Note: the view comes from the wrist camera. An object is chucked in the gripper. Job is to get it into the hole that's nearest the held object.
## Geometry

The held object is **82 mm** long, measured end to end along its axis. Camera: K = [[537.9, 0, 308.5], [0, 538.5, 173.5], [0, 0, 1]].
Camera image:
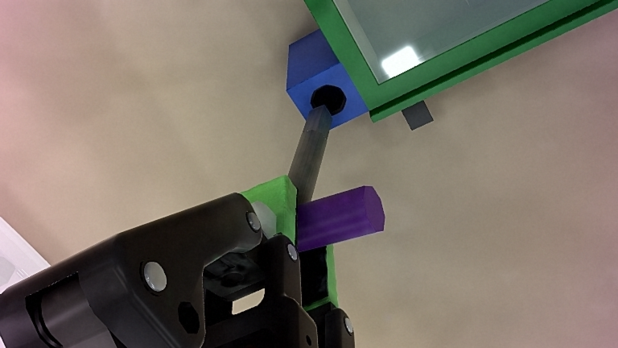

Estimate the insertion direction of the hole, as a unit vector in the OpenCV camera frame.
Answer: [0.00, -0.60, 0.80]
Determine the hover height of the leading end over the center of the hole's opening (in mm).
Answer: 4
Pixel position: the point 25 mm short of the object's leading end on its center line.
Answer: (311, 145)
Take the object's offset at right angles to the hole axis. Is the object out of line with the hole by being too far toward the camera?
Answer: No
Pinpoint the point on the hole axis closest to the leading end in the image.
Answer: (328, 105)
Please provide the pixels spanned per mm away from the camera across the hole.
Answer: 2.0
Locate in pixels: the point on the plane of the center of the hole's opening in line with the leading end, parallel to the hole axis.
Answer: (321, 107)
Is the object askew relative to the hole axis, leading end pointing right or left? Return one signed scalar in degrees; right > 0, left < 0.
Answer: 11
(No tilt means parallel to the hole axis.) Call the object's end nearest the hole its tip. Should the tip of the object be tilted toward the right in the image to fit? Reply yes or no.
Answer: no
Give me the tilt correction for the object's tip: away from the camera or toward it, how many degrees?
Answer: Away from the camera, 4°
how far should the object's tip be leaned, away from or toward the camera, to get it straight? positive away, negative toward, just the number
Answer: +4°
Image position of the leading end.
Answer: (322, 111)
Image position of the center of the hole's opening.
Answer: (328, 100)
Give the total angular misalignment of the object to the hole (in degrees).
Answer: 12
